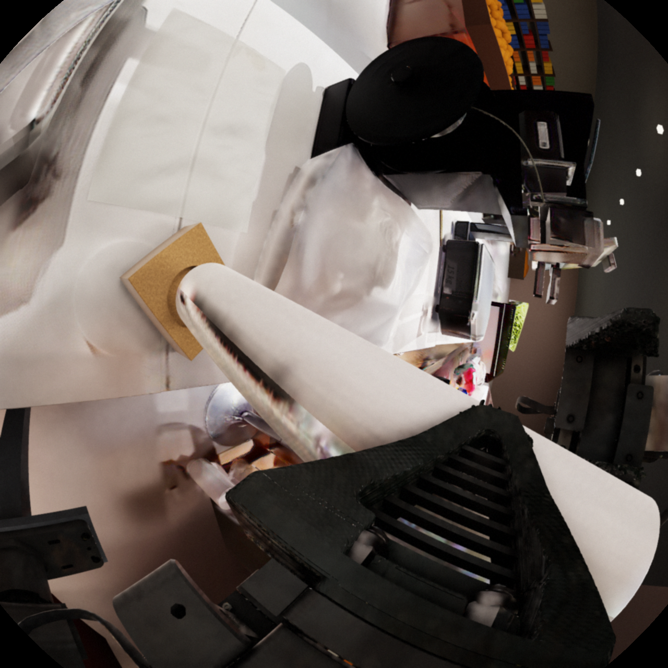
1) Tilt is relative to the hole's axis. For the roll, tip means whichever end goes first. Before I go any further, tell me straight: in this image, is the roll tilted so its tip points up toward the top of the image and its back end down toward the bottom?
Yes
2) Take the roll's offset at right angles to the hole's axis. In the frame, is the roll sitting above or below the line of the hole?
Above
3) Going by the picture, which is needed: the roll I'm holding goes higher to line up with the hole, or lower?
lower
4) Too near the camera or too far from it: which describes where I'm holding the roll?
Too near the camera.
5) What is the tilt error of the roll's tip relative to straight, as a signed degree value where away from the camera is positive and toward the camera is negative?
+5°
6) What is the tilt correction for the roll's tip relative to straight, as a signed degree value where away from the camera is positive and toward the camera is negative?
-5°
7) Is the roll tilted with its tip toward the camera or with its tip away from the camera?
It's tilted 5° with its tip away from the camera.
